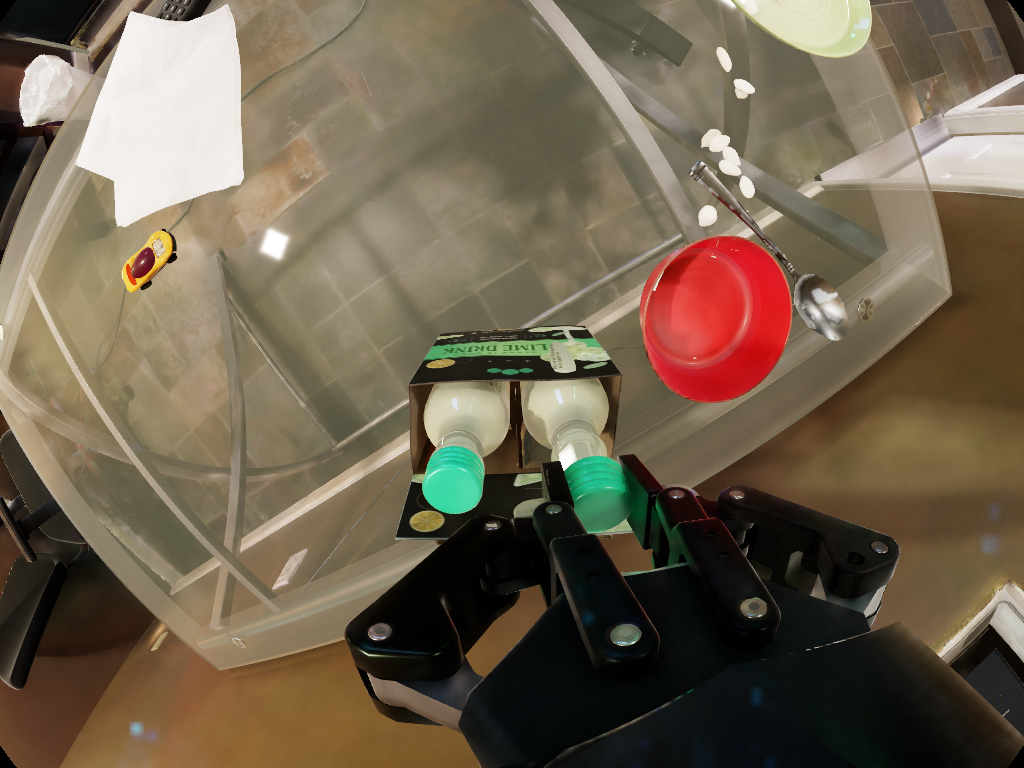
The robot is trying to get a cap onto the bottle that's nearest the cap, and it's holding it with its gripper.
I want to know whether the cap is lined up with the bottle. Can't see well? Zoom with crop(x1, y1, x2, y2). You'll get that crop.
crop(490, 380, 630, 520)
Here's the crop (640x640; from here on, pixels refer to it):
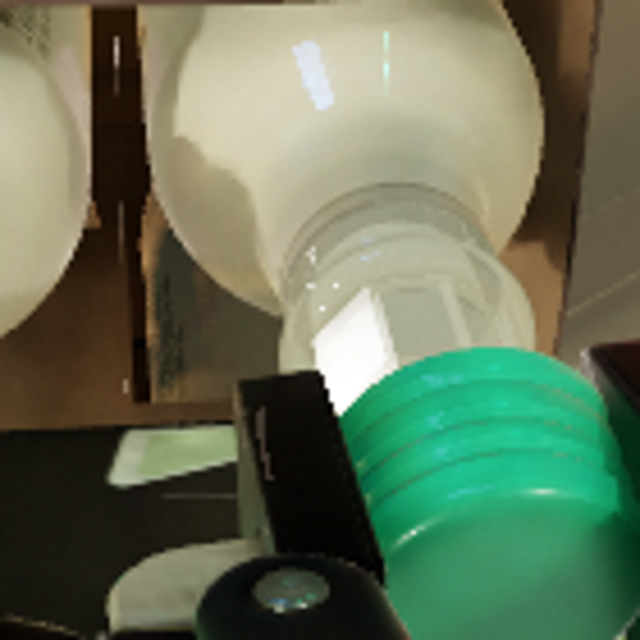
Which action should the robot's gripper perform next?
Tilt the cap's rear end 11° nearer to the camera, pivoting on its leading end. Shift the cap 2 mm to the left and 6 mm further from the camera. Then push it straight on.
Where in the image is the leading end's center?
(463, 453)
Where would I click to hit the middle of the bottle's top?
(434, 443)
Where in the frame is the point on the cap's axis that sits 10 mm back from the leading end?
(485, 538)
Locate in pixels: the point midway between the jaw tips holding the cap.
(453, 459)
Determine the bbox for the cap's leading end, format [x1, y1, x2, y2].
[314, 339, 610, 556]
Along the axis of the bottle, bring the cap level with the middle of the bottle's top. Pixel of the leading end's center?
(442, 384)
